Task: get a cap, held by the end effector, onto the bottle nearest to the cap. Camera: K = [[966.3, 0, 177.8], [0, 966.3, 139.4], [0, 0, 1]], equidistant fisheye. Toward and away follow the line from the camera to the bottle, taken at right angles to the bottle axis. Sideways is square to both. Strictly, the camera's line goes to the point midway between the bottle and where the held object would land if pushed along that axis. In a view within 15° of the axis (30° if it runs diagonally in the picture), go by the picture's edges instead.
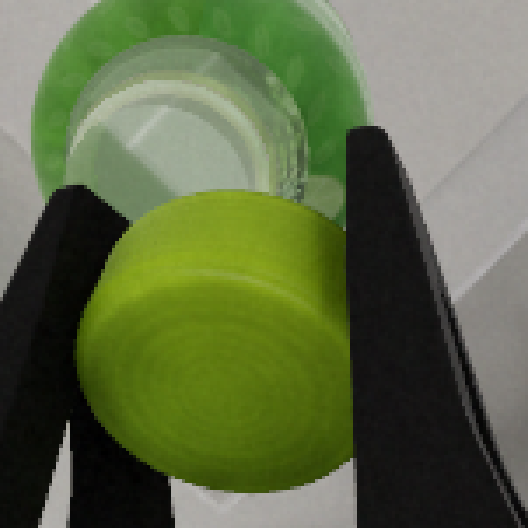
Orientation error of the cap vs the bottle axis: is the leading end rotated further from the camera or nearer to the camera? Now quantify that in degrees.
19° nearer
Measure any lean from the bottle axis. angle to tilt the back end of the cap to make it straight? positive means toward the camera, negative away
+19°
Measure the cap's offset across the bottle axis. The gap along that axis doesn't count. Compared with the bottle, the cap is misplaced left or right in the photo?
Right
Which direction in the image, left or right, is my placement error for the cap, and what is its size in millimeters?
Right, 15.3 mm
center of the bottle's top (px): (154, 200)
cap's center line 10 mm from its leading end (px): (226, 381)
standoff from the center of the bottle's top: 31.4 mm
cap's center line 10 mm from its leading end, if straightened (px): (236, 354)
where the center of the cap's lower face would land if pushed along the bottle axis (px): (264, 235)
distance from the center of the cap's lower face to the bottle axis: 15.4 mm
